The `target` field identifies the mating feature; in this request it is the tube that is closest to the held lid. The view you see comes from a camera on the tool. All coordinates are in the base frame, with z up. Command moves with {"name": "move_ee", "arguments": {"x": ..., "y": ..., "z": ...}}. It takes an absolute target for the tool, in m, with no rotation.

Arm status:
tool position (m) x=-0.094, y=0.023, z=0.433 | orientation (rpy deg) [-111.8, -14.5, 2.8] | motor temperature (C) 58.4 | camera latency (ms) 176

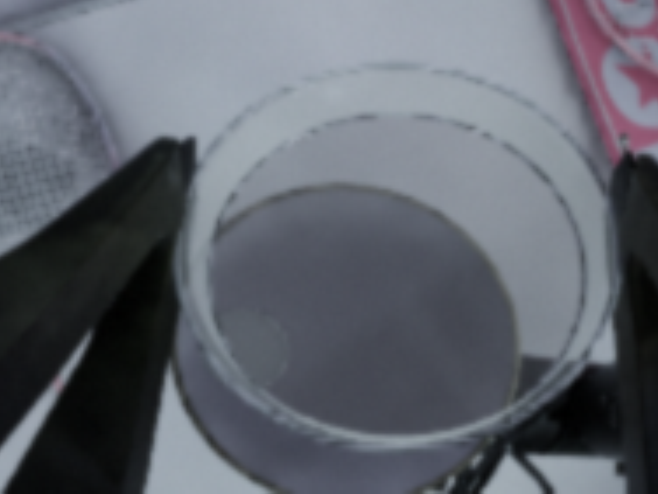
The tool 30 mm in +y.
{"name": "move_ee", "arguments": {"x": -0.094, "y": 0.053, "z": 0.433}}
